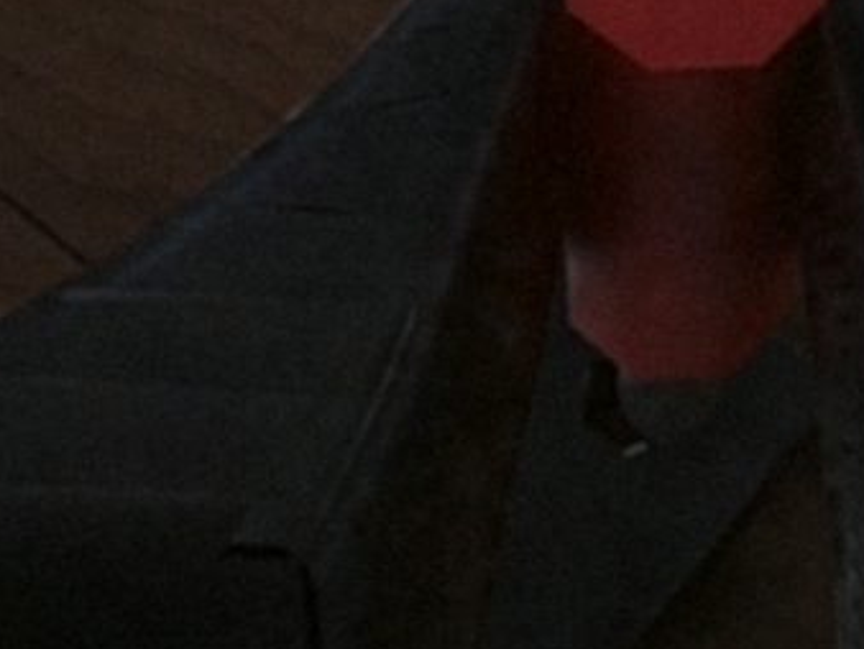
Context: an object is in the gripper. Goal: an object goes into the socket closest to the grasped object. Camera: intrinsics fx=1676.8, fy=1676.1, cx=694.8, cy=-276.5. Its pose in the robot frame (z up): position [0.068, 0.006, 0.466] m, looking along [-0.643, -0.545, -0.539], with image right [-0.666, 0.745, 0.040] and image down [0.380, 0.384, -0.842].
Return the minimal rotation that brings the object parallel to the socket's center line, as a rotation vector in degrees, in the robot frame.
[6, -6, 0]
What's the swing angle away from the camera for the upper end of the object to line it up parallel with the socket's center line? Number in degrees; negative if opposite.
8.4
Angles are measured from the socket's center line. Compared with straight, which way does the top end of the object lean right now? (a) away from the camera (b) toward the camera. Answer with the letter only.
b
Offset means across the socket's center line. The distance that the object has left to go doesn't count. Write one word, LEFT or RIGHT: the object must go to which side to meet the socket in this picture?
LEFT
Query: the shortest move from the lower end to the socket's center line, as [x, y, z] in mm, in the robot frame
[-1.9, -5.0, 0.0]
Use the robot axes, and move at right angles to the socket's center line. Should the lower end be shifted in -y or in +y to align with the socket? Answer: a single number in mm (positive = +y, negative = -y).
-5.0
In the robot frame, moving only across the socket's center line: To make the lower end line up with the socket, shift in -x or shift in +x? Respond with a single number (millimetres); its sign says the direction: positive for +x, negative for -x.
-1.9
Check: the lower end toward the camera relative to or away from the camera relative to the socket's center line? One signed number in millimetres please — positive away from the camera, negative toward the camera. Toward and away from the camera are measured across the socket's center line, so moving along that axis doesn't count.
-4.7
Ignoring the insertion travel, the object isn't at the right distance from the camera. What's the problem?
It's too close to the camera.
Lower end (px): [666, 420]
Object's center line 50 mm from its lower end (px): [690, 42]
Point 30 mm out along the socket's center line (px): [645, 155]
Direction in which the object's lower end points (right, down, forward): [-0.04, 0.75, 0.66]
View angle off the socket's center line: 35.5°
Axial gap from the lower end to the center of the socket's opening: 3.7 mm
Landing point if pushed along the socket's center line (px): [665, 447]
